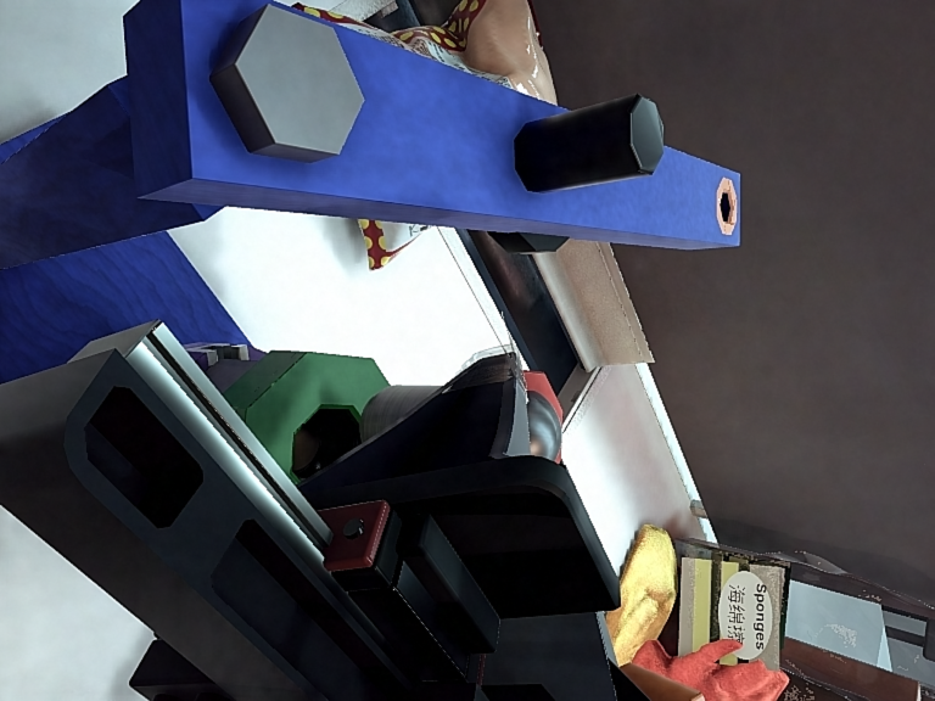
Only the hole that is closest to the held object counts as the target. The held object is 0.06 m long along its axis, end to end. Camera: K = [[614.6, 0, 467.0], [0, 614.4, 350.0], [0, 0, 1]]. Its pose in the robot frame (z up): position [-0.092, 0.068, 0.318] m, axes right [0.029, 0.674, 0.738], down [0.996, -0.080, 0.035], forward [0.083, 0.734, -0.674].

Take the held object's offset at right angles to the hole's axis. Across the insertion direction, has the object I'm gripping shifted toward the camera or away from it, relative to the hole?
It has shifted away from the camera.
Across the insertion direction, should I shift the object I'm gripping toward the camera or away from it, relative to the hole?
I should shift it toward the camera.
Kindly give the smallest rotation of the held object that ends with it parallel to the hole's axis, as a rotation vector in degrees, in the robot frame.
[4, 3, 0]
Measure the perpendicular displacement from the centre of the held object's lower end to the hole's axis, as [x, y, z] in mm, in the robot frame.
[9.2, -6.7, 0.0]
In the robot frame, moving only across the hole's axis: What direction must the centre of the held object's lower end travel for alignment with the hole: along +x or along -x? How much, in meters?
0.009 m +x
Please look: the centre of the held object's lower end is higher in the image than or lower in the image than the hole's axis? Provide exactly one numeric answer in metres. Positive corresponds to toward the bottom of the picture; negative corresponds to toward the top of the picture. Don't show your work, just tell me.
-0.011
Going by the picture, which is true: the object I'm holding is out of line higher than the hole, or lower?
higher
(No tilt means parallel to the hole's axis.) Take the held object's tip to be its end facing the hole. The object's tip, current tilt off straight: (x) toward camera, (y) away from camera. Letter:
x
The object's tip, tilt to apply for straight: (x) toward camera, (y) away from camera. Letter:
y
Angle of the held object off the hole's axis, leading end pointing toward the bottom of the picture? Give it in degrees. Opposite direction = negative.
+4
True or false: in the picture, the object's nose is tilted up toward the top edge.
False
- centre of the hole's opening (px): (332, 450)
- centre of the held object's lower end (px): (384, 425)
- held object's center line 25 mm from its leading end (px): (446, 429)
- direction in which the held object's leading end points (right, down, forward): [-0.78, 0.03, 0.63]
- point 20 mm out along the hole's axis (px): (372, 460)
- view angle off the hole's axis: 37°
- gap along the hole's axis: 0.018 m
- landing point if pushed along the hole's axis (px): (348, 418)
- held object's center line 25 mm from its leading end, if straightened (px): (442, 435)
